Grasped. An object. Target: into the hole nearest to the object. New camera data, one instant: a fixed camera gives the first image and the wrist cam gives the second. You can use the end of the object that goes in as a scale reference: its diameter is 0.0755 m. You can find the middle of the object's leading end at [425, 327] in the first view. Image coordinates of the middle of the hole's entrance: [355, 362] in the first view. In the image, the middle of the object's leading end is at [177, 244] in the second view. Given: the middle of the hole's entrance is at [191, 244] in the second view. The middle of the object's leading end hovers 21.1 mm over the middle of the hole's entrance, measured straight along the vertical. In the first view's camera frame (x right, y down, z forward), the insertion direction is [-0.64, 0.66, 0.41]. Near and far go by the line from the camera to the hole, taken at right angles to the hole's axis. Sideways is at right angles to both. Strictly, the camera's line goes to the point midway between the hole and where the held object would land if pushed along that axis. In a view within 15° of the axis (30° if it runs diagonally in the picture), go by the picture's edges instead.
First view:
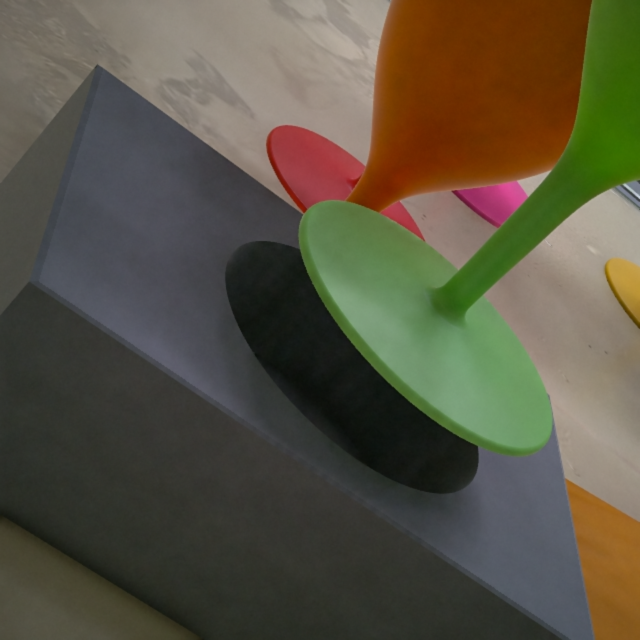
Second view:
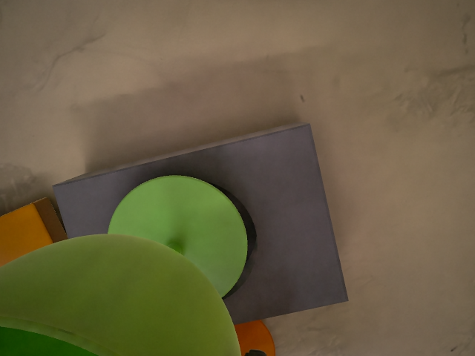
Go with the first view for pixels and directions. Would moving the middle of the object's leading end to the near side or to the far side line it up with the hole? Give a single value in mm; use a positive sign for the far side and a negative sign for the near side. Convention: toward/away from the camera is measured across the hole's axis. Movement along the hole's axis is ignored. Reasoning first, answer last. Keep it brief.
The first view: leading end at [425, 327], hole at [355, 362]
The second view: leading end at [177, 244], hole at [191, 244]
Let g be the gap along the axis, d the offset away from the first view's camera, and s the offset downward in the first view
s ≈ 5.6 mm
In the first view it looks 16.9 mm out along the axis: 0.91 g + 0.41 d = 16.9
In the second view it looks 3.0 mm out along the axis: 0.33 g + 0.91 d + 0.25 s = 3.0
Solving: g = 21.3 mm, d = -5.9 mm
Answer: 5.9
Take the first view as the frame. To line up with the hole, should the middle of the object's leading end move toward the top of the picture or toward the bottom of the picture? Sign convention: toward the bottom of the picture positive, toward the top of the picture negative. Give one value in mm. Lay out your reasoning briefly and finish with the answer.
Leading end at [425, 327], hole at [355, 362]
Gap along the axis ≈ 21.1 mm
Pushed straight in, it lands at [365, 386]
Its miss has a component of 23.9 px toward the bottom of the picture
Scale that way ≈ 4.28 px/mm
Offset = 23.9 / 4.28 = 5.6 mm
Answer: -5.6
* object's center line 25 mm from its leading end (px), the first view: [500, 253]
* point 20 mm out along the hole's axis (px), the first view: [411, 306]
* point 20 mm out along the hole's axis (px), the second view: [186, 255]
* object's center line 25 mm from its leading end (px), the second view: [168, 260]
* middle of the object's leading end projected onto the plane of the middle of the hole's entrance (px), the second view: [183, 233]
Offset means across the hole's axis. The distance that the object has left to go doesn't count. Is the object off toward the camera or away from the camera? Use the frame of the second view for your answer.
toward the camera
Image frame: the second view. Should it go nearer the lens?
No
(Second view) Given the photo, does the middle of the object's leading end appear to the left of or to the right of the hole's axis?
left
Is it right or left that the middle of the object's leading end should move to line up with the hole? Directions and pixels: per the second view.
right
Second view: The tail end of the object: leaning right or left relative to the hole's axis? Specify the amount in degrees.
0°
